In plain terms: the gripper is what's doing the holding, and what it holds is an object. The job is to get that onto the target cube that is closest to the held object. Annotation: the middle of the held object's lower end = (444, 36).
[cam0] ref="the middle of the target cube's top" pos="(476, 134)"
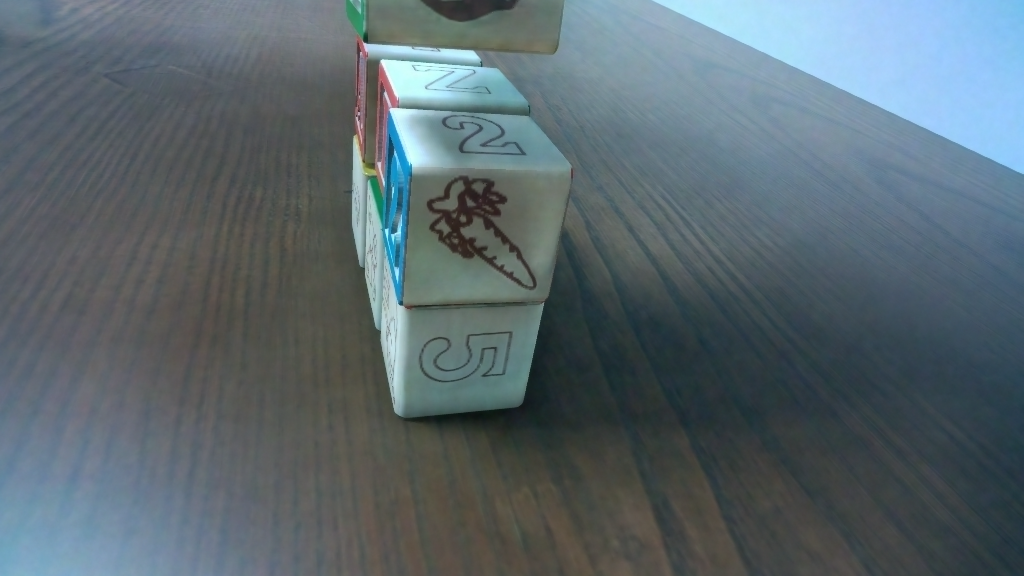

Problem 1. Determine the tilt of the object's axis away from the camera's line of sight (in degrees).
82
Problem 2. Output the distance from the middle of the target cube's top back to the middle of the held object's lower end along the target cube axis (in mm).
17.1
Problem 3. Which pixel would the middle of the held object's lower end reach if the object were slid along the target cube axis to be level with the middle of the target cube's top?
(436, 132)
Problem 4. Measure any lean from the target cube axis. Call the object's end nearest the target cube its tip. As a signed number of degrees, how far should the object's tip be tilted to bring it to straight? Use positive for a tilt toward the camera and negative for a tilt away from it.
-4°
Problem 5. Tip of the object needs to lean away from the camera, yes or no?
Yes
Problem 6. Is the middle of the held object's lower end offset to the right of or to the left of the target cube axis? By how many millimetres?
7.6 mm left
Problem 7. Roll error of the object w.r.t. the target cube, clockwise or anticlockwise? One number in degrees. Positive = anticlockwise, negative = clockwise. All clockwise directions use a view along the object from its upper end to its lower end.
1
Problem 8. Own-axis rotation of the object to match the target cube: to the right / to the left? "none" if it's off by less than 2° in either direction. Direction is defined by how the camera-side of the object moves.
none
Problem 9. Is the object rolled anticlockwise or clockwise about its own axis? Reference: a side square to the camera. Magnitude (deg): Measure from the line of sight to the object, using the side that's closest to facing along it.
13° anticlockwise
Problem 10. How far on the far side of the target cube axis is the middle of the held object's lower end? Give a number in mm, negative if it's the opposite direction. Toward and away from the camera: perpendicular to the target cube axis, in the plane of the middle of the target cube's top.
-1.8
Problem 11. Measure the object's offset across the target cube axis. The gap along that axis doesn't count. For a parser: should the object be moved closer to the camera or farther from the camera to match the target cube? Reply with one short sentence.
It should be moved farther from the camera.
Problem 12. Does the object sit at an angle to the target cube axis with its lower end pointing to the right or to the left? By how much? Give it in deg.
2° right
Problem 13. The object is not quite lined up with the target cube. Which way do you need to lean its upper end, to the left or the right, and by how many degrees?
To the right, 2°
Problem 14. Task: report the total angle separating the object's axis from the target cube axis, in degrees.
5
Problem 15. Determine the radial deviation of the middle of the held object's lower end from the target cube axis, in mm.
7.8
